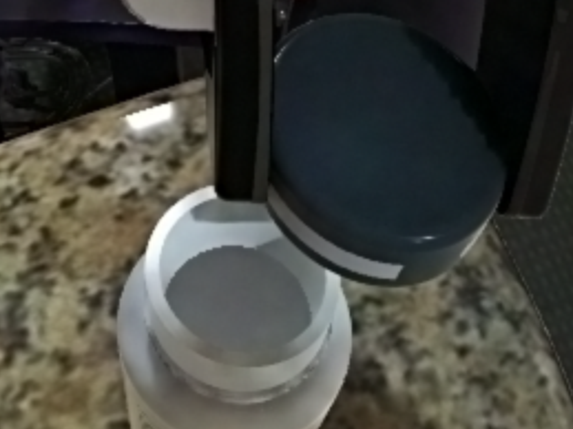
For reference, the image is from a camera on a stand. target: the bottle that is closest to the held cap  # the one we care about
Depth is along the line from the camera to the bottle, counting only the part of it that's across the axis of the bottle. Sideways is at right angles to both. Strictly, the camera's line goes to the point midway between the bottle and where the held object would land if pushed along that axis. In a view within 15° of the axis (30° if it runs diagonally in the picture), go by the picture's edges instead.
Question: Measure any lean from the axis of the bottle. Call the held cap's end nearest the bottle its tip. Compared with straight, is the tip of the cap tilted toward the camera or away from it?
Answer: The tip is tilted 3° away from the camera.
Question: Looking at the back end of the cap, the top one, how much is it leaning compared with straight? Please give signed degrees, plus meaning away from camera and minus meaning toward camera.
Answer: -3°
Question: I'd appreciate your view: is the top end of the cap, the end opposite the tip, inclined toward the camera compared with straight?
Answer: Yes
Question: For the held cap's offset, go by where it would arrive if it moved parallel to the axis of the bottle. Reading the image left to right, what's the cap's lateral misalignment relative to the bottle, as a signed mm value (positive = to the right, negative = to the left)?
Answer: +17.6 mm
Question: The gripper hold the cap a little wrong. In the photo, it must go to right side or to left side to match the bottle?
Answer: Left side
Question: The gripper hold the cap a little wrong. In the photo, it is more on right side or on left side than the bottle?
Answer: Right side
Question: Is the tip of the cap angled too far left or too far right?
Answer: Too far left
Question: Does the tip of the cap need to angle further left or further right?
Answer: Further right
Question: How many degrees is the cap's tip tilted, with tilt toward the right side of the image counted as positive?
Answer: -2°
